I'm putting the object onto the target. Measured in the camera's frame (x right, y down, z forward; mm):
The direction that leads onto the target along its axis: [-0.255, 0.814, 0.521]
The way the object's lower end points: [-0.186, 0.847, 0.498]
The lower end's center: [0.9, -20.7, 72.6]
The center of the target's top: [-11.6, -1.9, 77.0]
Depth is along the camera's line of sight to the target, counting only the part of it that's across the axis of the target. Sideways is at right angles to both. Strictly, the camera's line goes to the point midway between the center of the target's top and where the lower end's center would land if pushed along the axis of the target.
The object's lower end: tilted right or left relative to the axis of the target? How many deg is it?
Right, 4.1°
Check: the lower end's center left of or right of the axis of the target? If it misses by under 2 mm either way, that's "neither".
Right
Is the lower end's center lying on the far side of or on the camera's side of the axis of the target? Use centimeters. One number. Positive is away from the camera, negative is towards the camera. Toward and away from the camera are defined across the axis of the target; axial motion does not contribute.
0.67
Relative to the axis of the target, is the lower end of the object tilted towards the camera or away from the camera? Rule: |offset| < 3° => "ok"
ok
